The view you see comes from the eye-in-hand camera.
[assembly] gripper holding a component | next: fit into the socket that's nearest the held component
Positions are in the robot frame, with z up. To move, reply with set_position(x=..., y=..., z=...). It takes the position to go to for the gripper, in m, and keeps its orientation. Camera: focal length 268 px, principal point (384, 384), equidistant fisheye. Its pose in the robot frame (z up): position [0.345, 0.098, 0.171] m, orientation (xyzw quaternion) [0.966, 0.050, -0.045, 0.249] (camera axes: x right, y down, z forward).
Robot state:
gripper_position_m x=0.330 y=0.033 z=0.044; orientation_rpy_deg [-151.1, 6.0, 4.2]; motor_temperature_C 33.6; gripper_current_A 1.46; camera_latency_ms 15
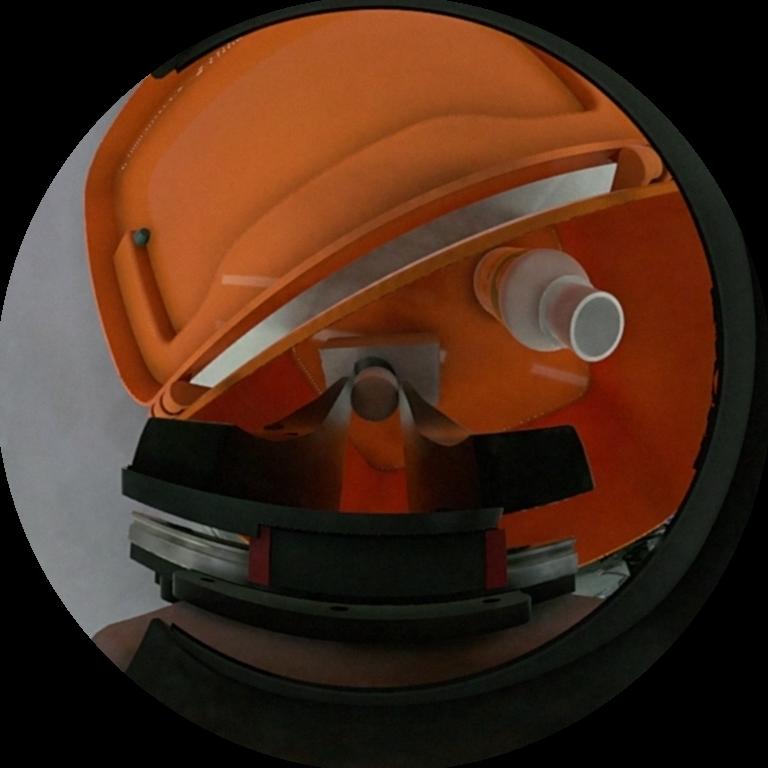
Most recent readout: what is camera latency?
15 ms

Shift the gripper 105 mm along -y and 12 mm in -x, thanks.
set_position(x=0.318, y=-0.072, z=0.044)
